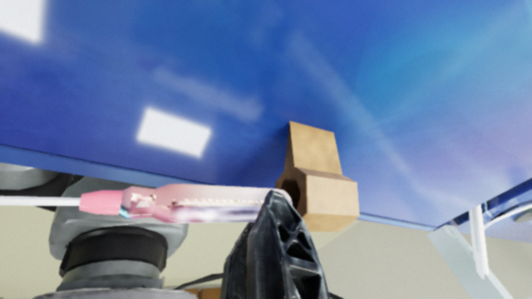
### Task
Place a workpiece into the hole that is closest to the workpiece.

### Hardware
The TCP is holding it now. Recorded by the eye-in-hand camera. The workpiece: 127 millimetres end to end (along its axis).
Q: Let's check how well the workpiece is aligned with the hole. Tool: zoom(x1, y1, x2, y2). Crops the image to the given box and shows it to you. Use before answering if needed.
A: zoom(170, 109, 360, 299)
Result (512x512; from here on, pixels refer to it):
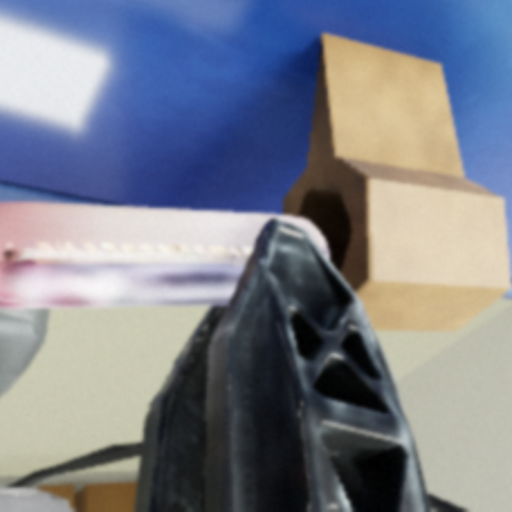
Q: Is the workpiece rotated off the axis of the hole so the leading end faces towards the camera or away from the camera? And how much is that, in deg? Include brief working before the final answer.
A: If it were straight, the workpiece would be seen about 57° from end-on
It's seen about 50° from end-on
Its back end leans 57 - 50 = 7° towards the camera, so its leading end points away from the camera
=> away, 7°
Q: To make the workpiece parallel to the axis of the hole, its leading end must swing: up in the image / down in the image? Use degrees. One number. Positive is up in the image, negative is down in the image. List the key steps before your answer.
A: Leading end at (311, 259)
50 mm back along its center line: (70, 255)
If it were straight, that would be at (60, 241)
The difference has a component of 11.7 px down in the image
At about 6.29 px/mm, that's 11.7 / 6.29 = 1.9 mm
Its back end leans asin(1.9 / 50) = 2° that way, so its leading end points up in the image
=> -2
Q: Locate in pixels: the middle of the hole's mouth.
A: (320, 234)
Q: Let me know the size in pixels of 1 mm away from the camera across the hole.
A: 2.7
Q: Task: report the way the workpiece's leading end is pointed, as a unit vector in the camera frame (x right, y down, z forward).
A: [0.82, 0.15, 0.56]
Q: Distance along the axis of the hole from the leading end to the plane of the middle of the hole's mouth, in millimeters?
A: 1.6 mm
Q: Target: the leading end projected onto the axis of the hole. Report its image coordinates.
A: (313, 233)
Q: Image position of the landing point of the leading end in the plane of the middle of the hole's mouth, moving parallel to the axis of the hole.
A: (318, 260)
